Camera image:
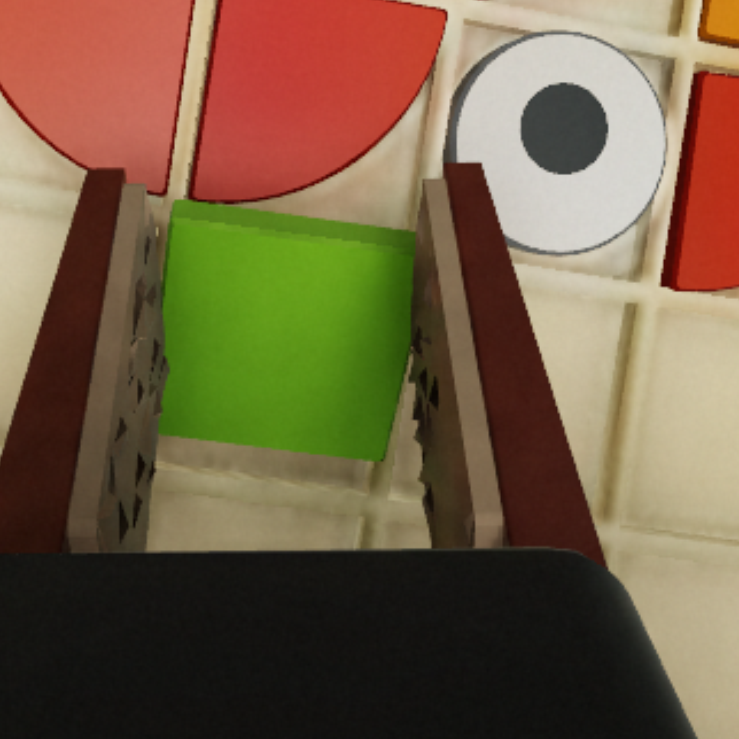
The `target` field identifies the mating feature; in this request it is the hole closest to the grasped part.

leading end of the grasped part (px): [283, 325]
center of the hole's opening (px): [275, 365]
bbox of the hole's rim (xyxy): [140, 229, 406, 497]
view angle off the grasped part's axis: 32 deg
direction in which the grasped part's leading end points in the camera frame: [0.01, -0.46, 0.89]
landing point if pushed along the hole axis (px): [273, 316]
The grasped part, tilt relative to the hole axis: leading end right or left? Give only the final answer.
right
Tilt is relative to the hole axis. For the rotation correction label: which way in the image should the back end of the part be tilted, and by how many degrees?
Right, 7°
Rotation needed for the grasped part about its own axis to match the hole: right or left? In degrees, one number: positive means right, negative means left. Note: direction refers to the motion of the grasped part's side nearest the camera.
2
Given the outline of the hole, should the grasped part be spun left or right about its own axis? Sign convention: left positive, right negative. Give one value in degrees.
-2
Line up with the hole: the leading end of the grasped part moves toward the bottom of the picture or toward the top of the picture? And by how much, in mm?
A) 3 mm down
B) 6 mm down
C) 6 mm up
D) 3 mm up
B
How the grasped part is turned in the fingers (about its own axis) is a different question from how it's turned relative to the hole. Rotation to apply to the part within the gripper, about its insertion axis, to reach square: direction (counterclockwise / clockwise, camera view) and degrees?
counterclockwise, 10°
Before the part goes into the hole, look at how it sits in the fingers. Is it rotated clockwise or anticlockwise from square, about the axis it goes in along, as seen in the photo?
It's rotated clockwise from square.
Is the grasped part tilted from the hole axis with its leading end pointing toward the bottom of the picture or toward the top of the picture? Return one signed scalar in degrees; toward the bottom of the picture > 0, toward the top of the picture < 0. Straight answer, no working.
-26
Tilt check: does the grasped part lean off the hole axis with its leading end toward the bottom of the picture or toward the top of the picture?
up
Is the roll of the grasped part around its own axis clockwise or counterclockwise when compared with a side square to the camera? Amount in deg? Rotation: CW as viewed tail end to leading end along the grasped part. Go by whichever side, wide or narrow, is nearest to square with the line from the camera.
clockwise, 8 deg
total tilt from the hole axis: 27 deg
